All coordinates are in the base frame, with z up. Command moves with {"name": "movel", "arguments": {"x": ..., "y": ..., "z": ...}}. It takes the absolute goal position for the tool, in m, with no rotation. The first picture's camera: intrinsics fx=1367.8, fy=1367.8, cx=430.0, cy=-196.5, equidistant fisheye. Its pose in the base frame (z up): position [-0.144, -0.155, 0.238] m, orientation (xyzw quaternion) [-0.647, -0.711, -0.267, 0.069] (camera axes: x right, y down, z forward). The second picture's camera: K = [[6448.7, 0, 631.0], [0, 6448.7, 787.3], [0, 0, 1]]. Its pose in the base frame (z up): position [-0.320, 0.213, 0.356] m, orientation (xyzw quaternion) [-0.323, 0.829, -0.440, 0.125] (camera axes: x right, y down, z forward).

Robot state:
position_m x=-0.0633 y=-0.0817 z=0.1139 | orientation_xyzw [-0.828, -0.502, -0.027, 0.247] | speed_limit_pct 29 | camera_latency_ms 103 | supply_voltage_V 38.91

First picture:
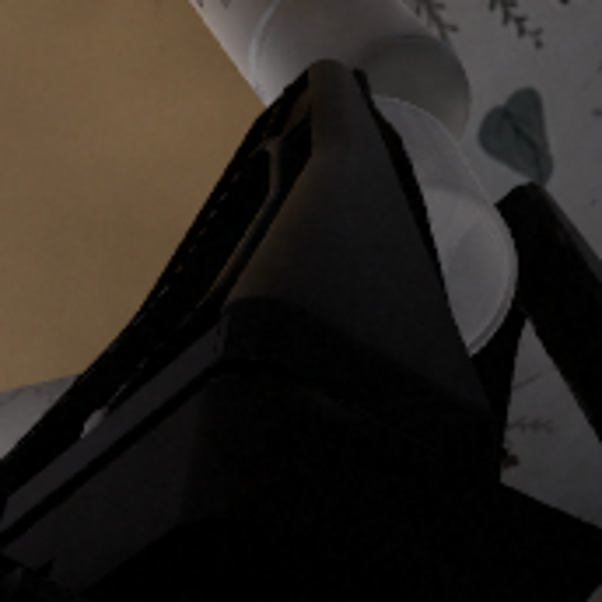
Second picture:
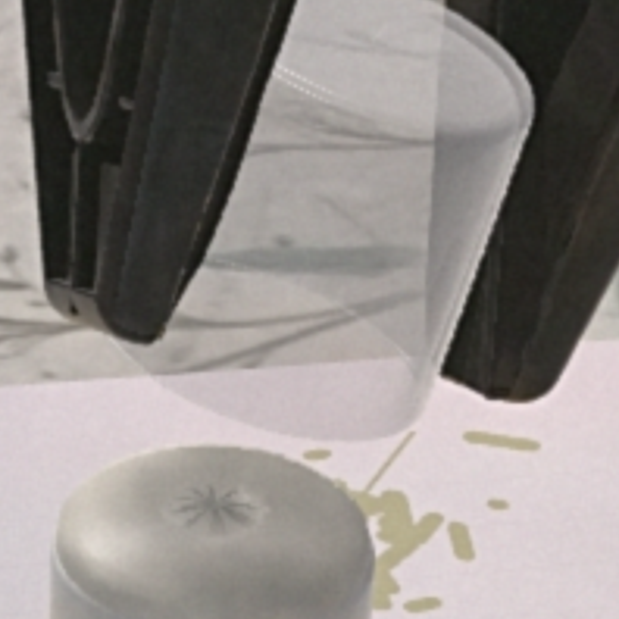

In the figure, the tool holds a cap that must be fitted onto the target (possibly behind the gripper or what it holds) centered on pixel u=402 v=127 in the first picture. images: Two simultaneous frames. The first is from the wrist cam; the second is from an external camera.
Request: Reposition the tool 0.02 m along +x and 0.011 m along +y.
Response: {"name": "movel", "arguments": {"x": -0.0433, "y": -0.0707, "z": 0.1139}}
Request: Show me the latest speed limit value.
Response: 29%
